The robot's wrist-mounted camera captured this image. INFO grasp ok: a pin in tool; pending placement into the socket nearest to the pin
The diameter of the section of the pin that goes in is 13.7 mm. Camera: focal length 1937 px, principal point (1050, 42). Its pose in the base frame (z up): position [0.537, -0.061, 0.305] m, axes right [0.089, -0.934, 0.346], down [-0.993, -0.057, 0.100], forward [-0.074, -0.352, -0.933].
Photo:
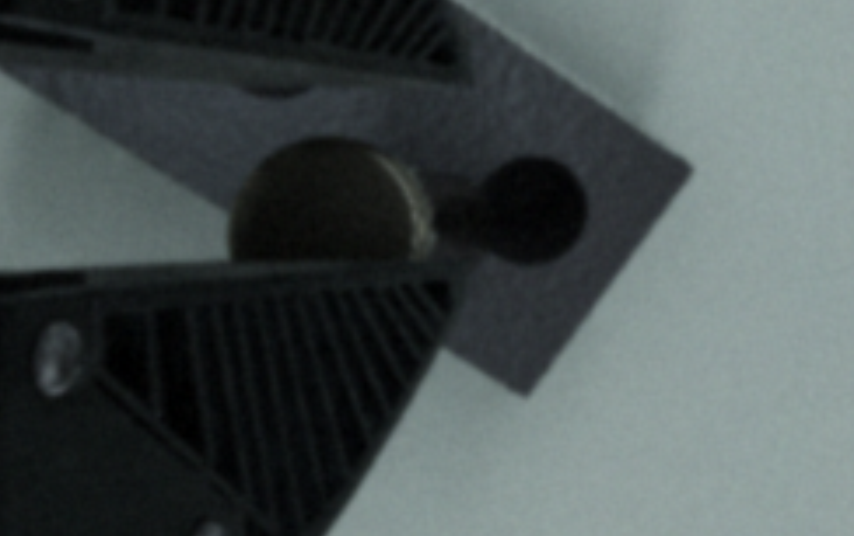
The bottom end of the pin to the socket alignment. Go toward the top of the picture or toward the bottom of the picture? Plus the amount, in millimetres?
up, 0.4 mm
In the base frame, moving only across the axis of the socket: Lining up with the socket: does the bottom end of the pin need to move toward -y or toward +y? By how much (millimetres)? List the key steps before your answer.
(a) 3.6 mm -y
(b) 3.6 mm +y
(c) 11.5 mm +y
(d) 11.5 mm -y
Move to the right ≈ 11.5 mm, along [0.09, -1.00, 0.00]
Move toward the bottom of the picture ≈ -0.4 mm, along [-1.00, -0.09, 0.00]
y: 11.5 × -1.0 + -0.4 × -0.09 = -11.5 mm
So: d
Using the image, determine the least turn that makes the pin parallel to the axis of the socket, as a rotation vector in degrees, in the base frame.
[13, -10, 0]
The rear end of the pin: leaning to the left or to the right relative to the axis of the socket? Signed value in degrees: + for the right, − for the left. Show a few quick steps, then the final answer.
Leading end at (440, 226)
50 mm back along its center line: (356, 230)
If it were straight, that would be at (465, 319)
The difference has a component of 105.8 px to the left
At about 10.38 px/mm, that's 105.8 / 10.38 = 10.2 mm
Its rear end leans asin(10.2 / 50) = 12° that way, so its leading end points to the right
So: -12
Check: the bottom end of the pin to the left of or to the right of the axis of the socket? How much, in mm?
left, 11.5 mm
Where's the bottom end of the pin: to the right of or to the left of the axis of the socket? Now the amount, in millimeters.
left, 11.5 mm
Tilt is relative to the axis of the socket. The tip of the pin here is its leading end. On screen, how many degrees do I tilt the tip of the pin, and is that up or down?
11°, up
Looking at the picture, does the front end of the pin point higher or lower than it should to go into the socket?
lower
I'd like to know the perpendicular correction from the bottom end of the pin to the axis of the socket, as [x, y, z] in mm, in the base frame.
[1.5, -11.5, 0.0]
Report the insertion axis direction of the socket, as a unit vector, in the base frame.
[0.00, 0.00, -1.00]
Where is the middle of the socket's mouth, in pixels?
(531, 210)
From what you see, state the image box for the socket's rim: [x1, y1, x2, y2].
[473, 156, 587, 265]
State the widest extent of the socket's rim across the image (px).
115 px
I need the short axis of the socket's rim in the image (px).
108 px
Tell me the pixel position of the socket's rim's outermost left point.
(473, 214)
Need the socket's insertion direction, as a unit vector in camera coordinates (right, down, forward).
[-0.35, -0.10, 0.93]
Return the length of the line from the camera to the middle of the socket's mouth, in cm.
26.3 cm
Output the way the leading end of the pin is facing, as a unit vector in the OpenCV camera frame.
[-0.14, 0.09, 0.99]
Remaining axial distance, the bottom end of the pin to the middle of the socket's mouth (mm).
Hard to tell when looking along the axis: roughly 1 to 28 mm. A look from the side would help.
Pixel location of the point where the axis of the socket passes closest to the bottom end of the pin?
(534, 217)
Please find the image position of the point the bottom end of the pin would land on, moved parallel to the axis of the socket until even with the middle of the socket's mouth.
(438, 219)
